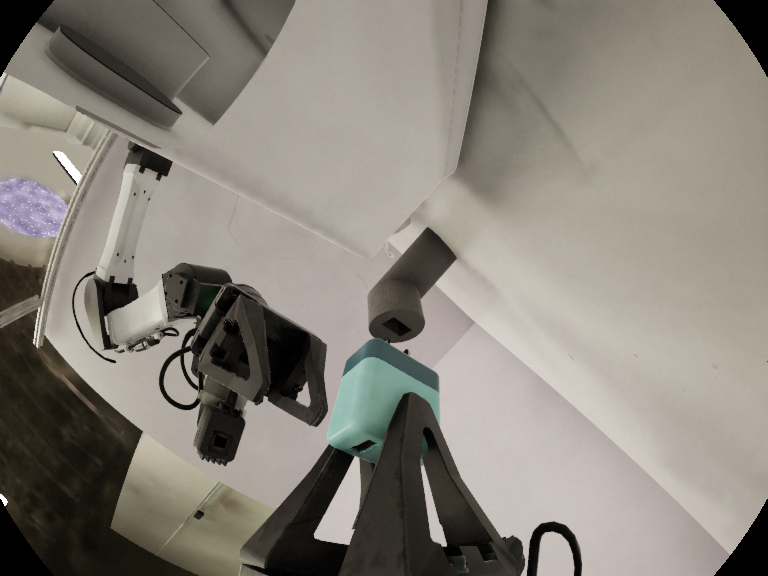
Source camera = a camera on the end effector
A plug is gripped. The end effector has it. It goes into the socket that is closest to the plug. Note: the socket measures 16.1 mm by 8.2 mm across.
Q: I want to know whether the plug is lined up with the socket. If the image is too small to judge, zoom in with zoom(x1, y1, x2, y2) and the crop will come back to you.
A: zoom(320, 290, 500, 470)
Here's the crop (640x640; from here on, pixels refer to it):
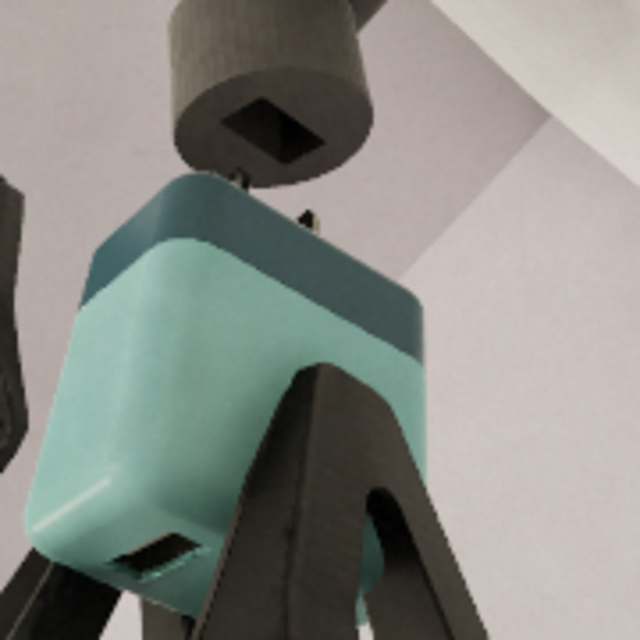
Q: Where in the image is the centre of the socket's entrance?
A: (274,132)
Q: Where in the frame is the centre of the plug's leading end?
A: (270,196)
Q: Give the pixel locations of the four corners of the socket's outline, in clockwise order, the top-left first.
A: (218,121), (262,96), (327,142), (284,165)
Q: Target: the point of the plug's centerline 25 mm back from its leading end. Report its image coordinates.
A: (254,330)
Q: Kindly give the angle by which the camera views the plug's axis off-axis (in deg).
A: 45
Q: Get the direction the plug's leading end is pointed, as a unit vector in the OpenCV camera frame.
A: [0.11, -0.55, 0.83]
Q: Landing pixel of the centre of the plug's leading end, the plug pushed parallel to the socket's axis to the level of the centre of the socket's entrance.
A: (263,142)
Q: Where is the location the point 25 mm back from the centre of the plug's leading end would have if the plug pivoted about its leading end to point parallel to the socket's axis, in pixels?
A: (289,351)
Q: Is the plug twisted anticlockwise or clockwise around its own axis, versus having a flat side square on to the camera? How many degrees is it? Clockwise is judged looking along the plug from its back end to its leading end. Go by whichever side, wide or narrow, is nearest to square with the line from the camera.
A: 34 degrees clockwise
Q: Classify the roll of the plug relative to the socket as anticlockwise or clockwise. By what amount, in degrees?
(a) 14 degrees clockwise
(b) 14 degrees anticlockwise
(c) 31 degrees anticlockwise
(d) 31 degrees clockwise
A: b
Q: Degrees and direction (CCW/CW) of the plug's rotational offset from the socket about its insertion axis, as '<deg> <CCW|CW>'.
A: 14 CCW
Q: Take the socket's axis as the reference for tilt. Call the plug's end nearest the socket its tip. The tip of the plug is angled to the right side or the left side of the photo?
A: It is angled to the right side.
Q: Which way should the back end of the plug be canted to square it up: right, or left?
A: It should be canted right.
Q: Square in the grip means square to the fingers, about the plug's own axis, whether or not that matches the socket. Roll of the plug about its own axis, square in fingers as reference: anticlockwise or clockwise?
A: anticlockwise
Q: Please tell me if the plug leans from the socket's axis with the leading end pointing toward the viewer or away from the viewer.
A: away
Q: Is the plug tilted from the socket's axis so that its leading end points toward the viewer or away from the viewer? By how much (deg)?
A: 13 degrees away
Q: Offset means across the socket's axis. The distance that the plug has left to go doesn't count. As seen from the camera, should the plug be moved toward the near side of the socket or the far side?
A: near
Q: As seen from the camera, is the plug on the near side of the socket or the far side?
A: far
